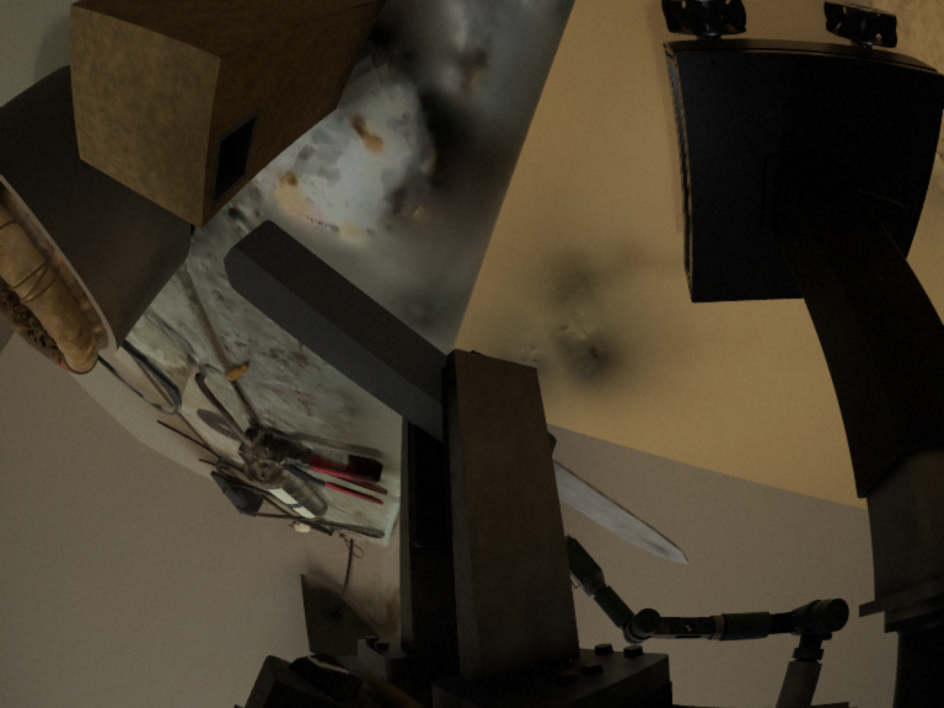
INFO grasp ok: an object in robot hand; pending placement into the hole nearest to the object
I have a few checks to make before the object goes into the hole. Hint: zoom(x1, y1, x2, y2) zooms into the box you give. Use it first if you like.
zoom(140, 30, 510, 400)
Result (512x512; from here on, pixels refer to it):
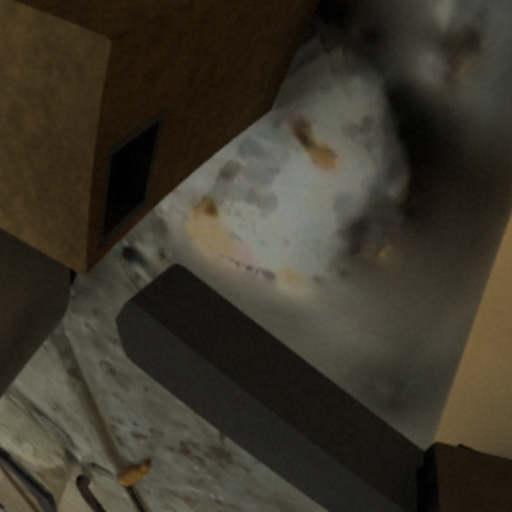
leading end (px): (137,300)
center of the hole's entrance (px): (129,179)
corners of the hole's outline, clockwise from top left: (112,155), (159,120), (144,200), (103,238)
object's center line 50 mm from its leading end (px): (349,463)
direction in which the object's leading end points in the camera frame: [-0.78, -0.59, -0.20]
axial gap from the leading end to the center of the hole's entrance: 11 mm
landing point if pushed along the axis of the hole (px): (94,276)

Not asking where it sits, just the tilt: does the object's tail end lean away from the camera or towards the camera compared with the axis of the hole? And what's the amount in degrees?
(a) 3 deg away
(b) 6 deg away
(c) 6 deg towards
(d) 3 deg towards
c

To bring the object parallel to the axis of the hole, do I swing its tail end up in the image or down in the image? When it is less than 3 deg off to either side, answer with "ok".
up

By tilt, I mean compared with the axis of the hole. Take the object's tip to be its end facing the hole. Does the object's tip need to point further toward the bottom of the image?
Yes

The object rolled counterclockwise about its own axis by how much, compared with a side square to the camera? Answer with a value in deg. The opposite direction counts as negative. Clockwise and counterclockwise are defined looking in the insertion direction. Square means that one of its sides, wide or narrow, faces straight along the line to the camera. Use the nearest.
-31

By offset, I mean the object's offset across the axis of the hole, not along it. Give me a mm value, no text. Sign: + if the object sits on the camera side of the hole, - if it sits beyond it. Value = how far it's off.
-8

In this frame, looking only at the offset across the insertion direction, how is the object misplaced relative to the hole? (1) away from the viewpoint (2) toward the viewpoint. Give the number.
1
